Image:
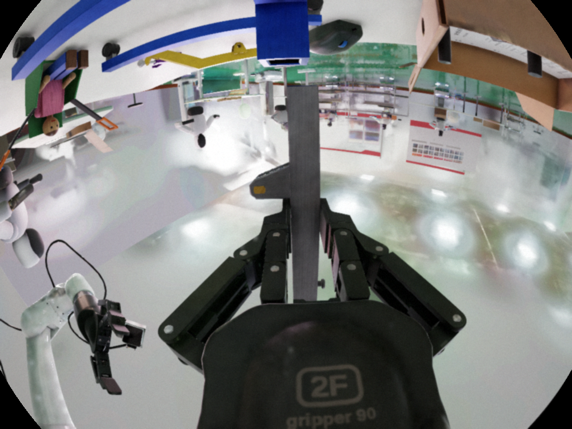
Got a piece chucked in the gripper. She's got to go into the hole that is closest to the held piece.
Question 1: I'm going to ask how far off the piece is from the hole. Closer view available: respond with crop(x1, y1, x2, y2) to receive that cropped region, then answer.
crop(220, 20, 410, 210)
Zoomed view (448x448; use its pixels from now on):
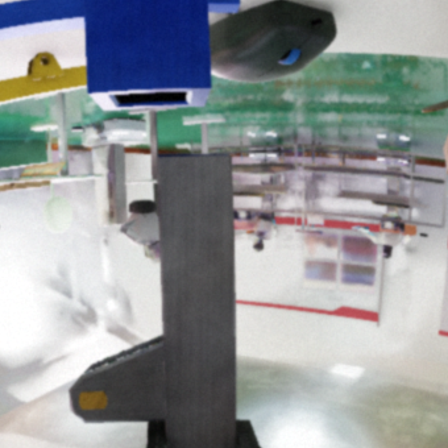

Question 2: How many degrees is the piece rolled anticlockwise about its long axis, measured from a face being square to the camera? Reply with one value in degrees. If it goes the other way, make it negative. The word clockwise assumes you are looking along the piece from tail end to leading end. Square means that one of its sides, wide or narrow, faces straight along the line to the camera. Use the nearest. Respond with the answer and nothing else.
-3

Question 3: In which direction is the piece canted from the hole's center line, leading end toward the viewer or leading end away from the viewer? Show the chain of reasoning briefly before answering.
Leading end at x=192, y=160
50 mm back along its center line: x=197, y=331
If it were straight, that would be at x=196, y=327
The difference has a component of 6.4 px toward the viewer
At about 0.86 px/mm, that's 6.4 / 0.86 = 7.4 mm
Its tail end leans asin(7.4 / 50) = 9° that way, so its leading end points away from the viewer
Answer: Away

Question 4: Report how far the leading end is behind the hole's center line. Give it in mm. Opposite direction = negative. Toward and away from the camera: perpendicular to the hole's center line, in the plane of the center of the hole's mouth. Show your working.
Leading end at x=192, y=160, hole at x=151, y=99
Gap along the axis ≈ 19.4 mm
Pushed straight in, it lands at x=190, y=96
Its miss has a component of 2.1 px toward the viewer
Scale that way ≈ 0.6 px/mm
Offset = 2.1 / 0.6 = 3.5 mm
Answer: -3.5

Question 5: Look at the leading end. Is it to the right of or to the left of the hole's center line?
Right

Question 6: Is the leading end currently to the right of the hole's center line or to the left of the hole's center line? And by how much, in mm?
Right, 10.9 mm
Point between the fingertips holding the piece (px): x=198, y=447
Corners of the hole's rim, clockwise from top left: x=110, y=95, x=190, y=91, x=188, y=104, x=118, y=107
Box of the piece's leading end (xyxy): [155, 153, 231, 168]
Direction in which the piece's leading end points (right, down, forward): [-0.04, -0.94, -0.34]
